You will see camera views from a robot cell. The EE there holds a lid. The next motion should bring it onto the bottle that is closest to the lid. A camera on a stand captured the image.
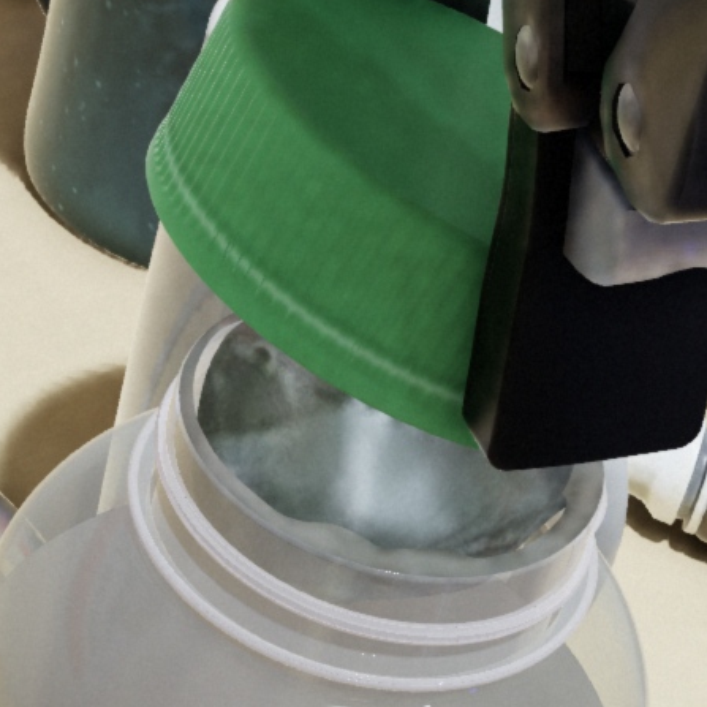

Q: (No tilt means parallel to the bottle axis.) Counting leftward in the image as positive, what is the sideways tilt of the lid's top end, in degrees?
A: -12°
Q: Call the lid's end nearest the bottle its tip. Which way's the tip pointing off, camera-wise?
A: Toward the camera.
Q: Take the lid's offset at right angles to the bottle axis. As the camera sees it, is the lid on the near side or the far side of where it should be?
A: the near side
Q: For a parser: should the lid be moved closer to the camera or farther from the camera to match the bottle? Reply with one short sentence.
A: It should be moved farther from the camera.
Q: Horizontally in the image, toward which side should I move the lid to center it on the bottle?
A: The right.
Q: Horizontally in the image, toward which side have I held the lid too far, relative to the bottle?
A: The left.
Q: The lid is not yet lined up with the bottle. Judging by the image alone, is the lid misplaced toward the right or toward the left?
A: Toward the left
